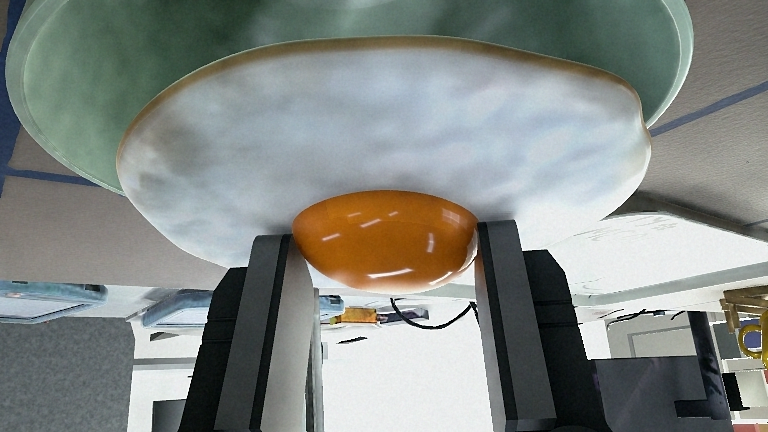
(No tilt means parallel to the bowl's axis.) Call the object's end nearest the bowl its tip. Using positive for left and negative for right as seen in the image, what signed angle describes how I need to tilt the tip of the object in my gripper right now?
2°
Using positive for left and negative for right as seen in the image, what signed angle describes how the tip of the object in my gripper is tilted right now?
-2°
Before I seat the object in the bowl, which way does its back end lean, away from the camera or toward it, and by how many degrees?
Toward the camera, by 6 degrees.
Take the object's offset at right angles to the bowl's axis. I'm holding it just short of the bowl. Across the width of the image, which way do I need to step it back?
To the left.
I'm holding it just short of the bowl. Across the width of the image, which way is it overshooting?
To the right.
